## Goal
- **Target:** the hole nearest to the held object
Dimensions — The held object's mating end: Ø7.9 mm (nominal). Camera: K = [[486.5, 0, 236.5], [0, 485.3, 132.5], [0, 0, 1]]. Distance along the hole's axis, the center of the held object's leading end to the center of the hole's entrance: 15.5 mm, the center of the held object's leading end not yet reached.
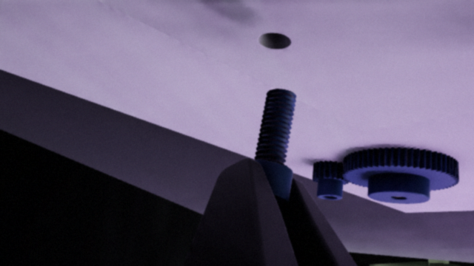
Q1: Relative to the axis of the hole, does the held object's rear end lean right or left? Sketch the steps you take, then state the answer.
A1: Leading end at (281, 94)
20 mm back along its center line: (268, 167)
If it were straight, that would be at (274, 168)
The difference has a component of 5.9 px left
At about 4.01 px/mm, that's 5.9 / 4.01 = 1.5 mm
Its rear end leans asin(1.5 / 20) = 4° that way, so its leading end points right
Answer: left
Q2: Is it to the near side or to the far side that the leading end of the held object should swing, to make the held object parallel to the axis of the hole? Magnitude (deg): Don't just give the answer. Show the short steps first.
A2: Leading end at (281, 94)
20 mm back along its center line: (268, 167)
If it were straight, that would be at (274, 168)
The difference has a component of 0.3 px to the near side
At about 0.95 px/mm, that's 0.3 / 0.95 = 0.3 mm
Its rear end leans asin(0.3 / 20) = 1° that way, so its leading end points to the far side
Answer: near side, 1°
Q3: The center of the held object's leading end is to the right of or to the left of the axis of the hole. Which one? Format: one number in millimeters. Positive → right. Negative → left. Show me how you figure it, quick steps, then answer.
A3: Leading end at (281, 94), hole at (274, 41)
Gap along the axis ≈ 15.5 mm
Pushed straight in, it lands at (286, 42)
Its miss has a component of 12.5 px right
Scale that way ≈ 3.68 px/mm
Offset = 12.5 / 3.68 = 3.4 mm
Answer: 3.4
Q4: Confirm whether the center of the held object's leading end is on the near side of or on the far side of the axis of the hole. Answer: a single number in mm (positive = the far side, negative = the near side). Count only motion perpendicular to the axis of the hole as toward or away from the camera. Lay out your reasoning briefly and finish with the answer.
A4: Leading end at (281, 94), hole at (274, 41)
Gap along the axis ≈ 15.5 mm
Pushed straight in, it lands at (286, 42)
Its miss has a component of 0.4 px to the near side
Scale that way ≈ 1.78 px/mm
Offset = 0.4 / 1.78 = 0.2 mm
Answer: -0.2
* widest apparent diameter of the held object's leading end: 30 px
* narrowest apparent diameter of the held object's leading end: 12 px
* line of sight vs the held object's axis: 67°
